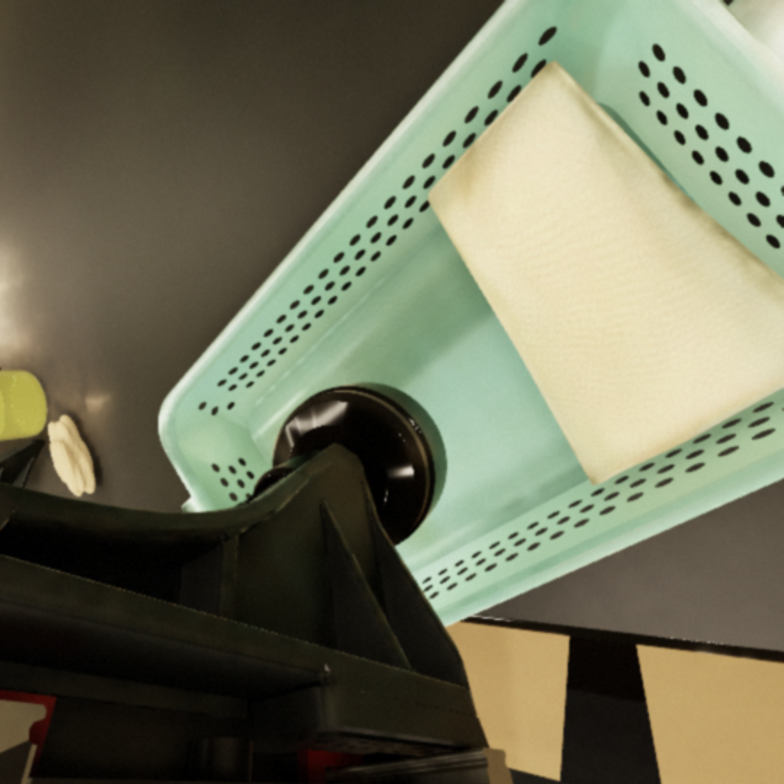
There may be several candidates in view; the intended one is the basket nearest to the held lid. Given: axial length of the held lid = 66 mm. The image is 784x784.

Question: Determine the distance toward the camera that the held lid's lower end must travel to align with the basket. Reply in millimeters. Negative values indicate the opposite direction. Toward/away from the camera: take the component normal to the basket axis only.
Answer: 21.5
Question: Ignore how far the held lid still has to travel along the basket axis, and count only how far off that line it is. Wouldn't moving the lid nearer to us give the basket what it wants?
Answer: Yes
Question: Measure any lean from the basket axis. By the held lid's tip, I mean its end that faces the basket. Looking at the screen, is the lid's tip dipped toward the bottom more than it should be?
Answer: No
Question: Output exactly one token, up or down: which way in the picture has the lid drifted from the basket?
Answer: down
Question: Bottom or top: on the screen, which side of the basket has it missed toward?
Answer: bottom
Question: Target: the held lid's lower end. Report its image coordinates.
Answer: [368, 461]
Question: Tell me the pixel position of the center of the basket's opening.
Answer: [412, 400]
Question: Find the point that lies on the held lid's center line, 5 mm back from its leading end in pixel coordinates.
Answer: [363, 464]
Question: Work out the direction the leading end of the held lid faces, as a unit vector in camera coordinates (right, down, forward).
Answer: [0.46, -0.23, 0.86]
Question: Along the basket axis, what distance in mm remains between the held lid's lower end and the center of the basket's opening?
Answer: 11.8 mm
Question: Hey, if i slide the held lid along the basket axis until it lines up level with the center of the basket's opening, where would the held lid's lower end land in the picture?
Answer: [379, 457]
